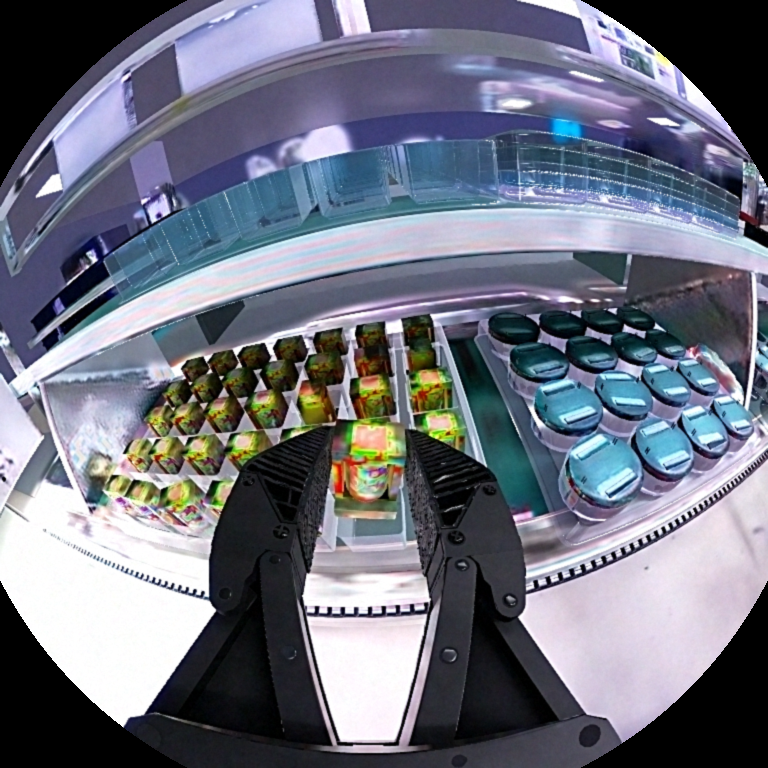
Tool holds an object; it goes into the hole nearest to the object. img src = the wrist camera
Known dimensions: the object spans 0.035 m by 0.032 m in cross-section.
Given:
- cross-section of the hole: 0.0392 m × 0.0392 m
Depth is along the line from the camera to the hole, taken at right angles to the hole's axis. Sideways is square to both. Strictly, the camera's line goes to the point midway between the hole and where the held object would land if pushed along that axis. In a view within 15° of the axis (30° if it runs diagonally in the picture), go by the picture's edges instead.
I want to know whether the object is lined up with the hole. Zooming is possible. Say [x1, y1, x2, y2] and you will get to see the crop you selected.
[310, 410, 490, 590]
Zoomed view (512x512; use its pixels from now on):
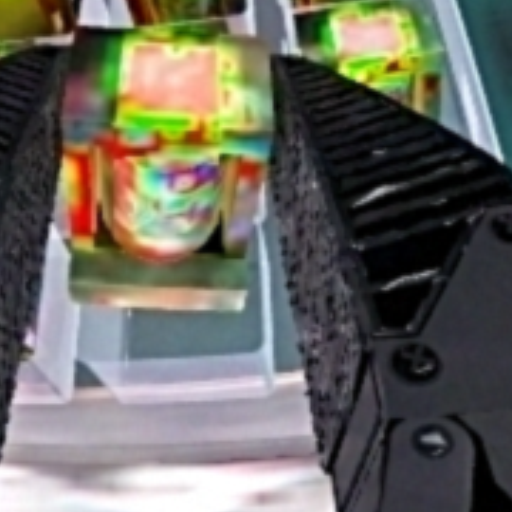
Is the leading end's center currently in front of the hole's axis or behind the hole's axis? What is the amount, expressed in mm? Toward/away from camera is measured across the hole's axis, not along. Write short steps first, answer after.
Leading end at (157, 241), hole at (168, 274)
Gap along the axis ≈ 13.3 mm
Pushed straight in, it lands at (171, 271)
Its miss has a component of 1.3 px away from the viewer
Scale that way ≈ 3.96 px/mm
Offset = 1.3 / 3.96 = 0.3 mm
Answer: Behind, 0.3 mm
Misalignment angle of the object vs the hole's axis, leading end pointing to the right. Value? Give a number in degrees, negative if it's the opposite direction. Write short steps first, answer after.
Leading end at (157, 241)
50 mm back along its center line: (168, 84)
If it were straight, that would be at (92, 85)
The difference has a component of 70.8 px to the right
At about 6.3 px/mm, that's 70.8 / 6.3 = 11.2 mm
Its tail end leans asin(11.2 / 50) = 13° that way, so its leading end points to the left
Answer: -13
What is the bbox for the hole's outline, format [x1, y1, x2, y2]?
[70, 188, 266, 362]
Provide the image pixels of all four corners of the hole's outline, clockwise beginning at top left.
(85, 203), (258, 188), (266, 352), (70, 362)
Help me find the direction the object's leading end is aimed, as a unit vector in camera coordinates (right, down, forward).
[-0.08, 0.78, 0.62]
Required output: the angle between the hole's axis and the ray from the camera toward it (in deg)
30°
